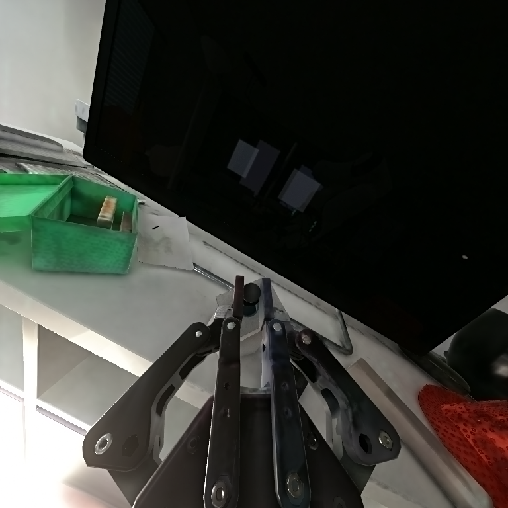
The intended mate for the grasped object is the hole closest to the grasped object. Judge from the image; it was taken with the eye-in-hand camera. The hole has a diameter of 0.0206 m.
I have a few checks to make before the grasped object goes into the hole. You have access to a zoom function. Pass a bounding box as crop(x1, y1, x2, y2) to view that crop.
crop(200, 250, 300, 350)
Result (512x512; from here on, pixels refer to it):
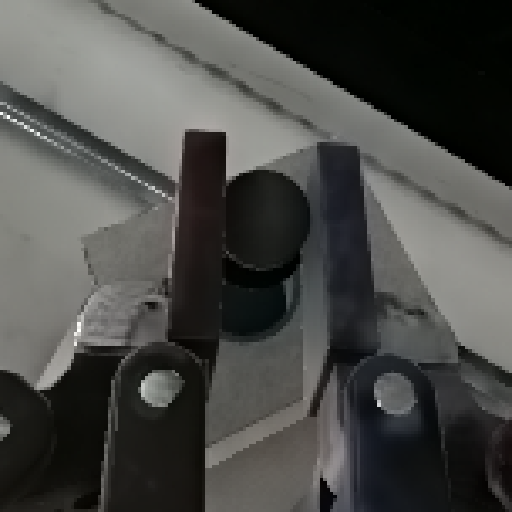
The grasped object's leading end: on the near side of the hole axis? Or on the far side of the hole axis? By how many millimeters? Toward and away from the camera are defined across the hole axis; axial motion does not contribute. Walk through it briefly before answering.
Leading end at (255, 235), hole at (243, 282)
Gap along the axis ≈ 18.8 mm
Pushed straight in, it lands at (248, 267)
Its miss has a component of 15.9 px to the far side
Scale that way ≈ 4.85 px/mm
Offset = 15.9 / 4.85 = 3.3 mm
So: Far side, 3.3 mm
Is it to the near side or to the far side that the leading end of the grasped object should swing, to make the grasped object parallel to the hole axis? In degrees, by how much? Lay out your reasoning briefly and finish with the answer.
Leading end at (255, 235)
20 mm back along its center line: (262, 218)
If it were straight, that would be at (263, 192)
The difference has a component of 24.5 px to the near side
At about 5.69 px/mm, that's 24.5 / 5.69 = 4.3 mm
Its back end leans asin(4.3 / 20) = 12° that way, so its leading end points to the far side
So: Near side, 12°
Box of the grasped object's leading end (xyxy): [202, 181, 307, 290]
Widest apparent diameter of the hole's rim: 102 px
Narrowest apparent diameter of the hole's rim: 100 px
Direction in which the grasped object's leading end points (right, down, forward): [-0.09, 0.38, 0.92]
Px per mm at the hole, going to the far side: 4.9
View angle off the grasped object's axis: 8°
